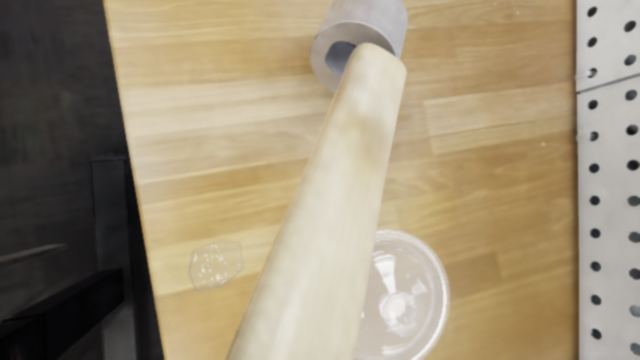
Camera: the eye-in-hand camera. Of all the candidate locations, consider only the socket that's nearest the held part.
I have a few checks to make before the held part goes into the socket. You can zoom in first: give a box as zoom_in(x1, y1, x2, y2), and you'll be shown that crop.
zoom_in(210, 0, 530, 320)
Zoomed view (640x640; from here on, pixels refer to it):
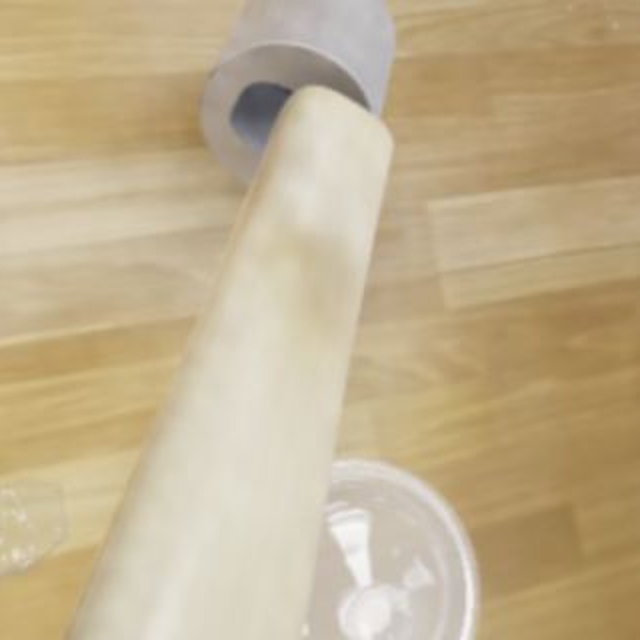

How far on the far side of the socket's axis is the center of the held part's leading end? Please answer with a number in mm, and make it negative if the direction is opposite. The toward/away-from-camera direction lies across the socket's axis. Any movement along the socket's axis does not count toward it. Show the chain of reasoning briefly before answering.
Leading end at x=334, y=133, socket at x=284, y=129
Gap along the axis ≈ 8.7 mm
Pushed straight in, it lands at x=340, y=111
Its miss has a component of 33.7 px to the near side
Scale that way ≈ 3.54 px/mm
Offset = 33.7 / 3.54 = 9.5 mm
=> -9.5

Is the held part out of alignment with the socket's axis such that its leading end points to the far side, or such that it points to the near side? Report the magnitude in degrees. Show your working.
Leading end at x=334, y=133
50 mm back along its center line: x=291, y=277
If it were straight, that would be at x=289, y=291
The difference has a component of 13.4 px to the near side
At about 3.51 px/mm, that's 13.4 / 3.51 = 3.8 mm
Its tail end leans asin(3.8 / 50) = 4° that way, so its leading end points to the far side
=> Far side, 4 degrees

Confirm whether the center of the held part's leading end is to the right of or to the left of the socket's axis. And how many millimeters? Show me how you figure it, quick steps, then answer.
Leading end at x=334, y=133, socket at x=284, y=129
Gap along the axis ≈ 8.7 mm
Pushed straight in, it lands at x=340, y=111
Its miss has a component of 47.7 px right
Scale that way ≈ 4.05 px/mm
Offset = 47.7 / 4.05 = 11.8 mm
=> Right, 11.8 mm

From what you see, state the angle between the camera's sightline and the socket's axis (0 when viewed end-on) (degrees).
37 degrees

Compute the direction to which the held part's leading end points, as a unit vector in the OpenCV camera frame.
[0.27, -0.75, 0.60]
